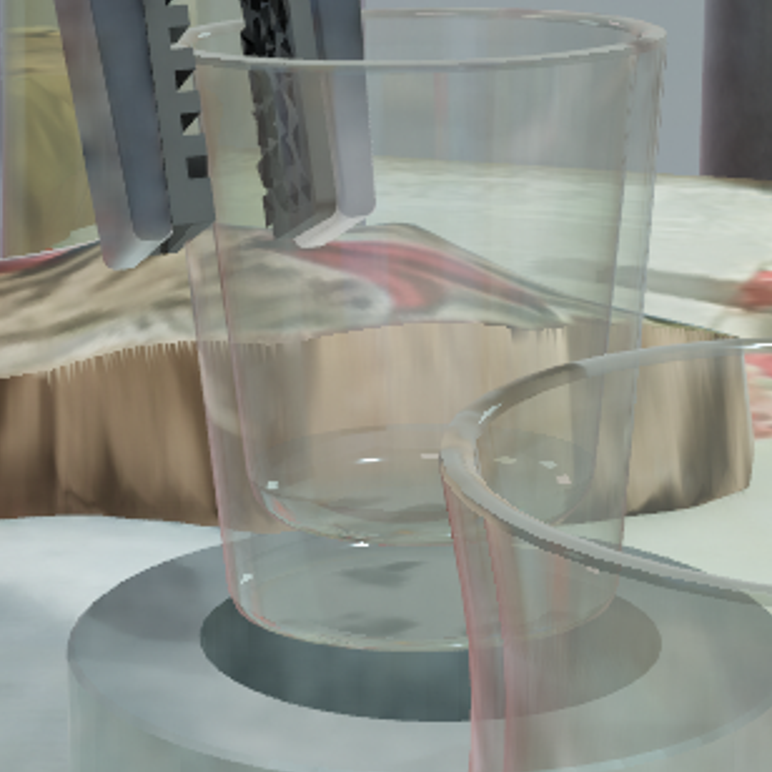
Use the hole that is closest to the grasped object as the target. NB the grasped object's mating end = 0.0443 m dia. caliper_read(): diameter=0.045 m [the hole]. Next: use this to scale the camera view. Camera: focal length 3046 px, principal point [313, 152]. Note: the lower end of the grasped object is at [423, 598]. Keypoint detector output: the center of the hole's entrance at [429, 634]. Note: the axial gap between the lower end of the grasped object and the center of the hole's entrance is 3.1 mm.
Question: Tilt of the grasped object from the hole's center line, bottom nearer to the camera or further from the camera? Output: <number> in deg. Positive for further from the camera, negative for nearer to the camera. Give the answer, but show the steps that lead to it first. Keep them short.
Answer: If it were straight, the grasped object would be seen about 70° from end-on
It's seen about 73° from end-on
Its top leans 73 - 70 = 3° further from the camera, so its bottom points nearer to the camera
Answer: -3
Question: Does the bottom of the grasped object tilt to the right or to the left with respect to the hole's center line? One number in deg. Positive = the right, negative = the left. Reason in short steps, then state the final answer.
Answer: Bottom at [423, 598]
50 mm back along its center line: [413, 92]
If it were straight, that would be at [427, 96]
The difference has a component of 13.5 px to the left
At about 10.5 px/mm, that's 13.5 / 10.5 = 1.3 mm
Its top leans asin(1.3 / 50) = 1° that way, so its bottom points to the right
Answer: +1
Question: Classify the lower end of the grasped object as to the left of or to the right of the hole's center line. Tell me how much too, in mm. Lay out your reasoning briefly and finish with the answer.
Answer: Bottom at [423, 598], hole at [429, 634]
Gap along the axis ≈ 3.1 mm
Pushed straight in, it lands at [422, 628]
Its miss has a component of 7.1 px to the left
Scale that way ≈ 10.2 px/mm
Offset = 7.1 / 10.2 = 0.7 mm
Answer: left, 0.7 mm
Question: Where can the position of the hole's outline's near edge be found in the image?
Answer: [429, 722]
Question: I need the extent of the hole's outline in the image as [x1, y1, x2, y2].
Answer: [200, 559, 661, 721]
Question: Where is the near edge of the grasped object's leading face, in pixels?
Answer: [422, 658]
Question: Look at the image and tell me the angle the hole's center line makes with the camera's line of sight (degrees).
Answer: 70°
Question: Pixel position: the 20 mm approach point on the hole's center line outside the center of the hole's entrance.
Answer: [431, 437]
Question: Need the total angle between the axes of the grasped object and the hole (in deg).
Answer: 3°
